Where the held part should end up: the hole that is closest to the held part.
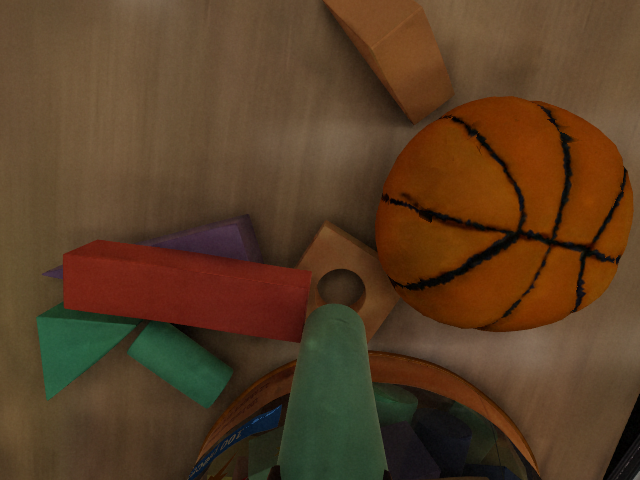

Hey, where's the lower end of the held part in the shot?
(334, 331)

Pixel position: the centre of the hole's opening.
(340, 294)

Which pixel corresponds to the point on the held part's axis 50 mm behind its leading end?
(333, 377)

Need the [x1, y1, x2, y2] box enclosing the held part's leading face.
[303, 302, 365, 359]

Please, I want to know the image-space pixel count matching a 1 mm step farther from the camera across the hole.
1.3

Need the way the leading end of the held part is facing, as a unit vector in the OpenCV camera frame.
[0.04, -0.22, 0.97]

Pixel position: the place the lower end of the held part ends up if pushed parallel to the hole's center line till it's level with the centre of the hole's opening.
(336, 296)

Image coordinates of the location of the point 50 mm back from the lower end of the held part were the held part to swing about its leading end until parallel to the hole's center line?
(331, 379)

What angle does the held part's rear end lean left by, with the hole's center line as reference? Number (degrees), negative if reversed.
-1

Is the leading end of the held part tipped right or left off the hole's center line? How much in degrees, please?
left, 1°
